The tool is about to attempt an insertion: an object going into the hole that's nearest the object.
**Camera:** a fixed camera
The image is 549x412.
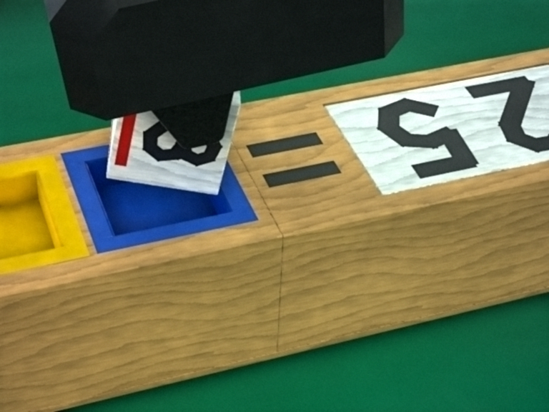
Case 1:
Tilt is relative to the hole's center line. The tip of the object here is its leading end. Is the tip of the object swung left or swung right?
It's swung left.
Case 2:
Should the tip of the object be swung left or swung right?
It should be swung right.
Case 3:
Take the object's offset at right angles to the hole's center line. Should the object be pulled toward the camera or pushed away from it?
pulled
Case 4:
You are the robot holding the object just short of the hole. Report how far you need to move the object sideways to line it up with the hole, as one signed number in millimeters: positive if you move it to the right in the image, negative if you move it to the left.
-2 mm
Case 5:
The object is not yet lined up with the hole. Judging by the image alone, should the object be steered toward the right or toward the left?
Toward the left
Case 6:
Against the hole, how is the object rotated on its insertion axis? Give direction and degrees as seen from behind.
Clockwise 18°
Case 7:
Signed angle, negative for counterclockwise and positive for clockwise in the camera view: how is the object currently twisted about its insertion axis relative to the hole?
18°
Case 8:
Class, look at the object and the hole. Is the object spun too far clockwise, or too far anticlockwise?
clockwise
